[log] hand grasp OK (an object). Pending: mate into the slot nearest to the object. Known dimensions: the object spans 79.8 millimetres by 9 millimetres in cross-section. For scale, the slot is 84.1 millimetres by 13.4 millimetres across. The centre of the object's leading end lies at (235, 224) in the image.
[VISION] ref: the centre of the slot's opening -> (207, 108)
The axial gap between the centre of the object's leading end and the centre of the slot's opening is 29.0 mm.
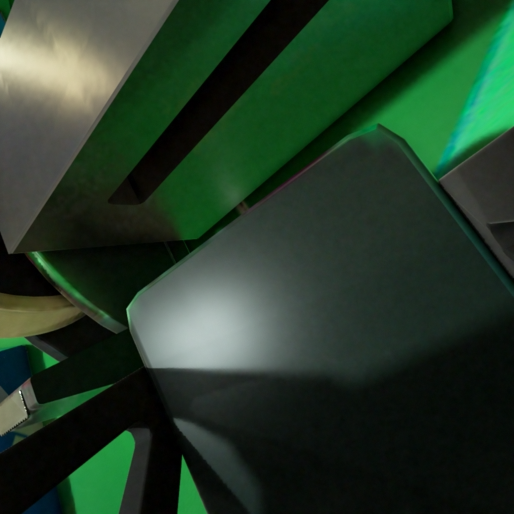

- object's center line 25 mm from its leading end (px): (286, 315)
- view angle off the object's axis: 69°
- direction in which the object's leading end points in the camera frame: [-0.47, -0.85, 0.25]
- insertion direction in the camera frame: [-0.47, -0.86, 0.20]
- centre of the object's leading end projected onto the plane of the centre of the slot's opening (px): (184, 130)
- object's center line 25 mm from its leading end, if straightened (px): (285, 316)
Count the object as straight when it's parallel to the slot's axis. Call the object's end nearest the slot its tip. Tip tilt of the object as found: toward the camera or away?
As found, the tip is tilted 3° away from the camera.
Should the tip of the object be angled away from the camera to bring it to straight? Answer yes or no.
no
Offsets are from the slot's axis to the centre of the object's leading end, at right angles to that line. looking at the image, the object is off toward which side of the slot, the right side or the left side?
the left side
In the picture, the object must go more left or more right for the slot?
More right
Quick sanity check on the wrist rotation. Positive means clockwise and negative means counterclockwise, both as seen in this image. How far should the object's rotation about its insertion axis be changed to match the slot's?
-12°
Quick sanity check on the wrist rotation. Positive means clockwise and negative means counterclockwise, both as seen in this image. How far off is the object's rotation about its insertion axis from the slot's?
12°
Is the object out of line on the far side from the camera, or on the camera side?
On the far side from the camera, 3.1 mm.
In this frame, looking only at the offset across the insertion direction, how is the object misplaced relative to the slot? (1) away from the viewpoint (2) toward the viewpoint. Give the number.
1
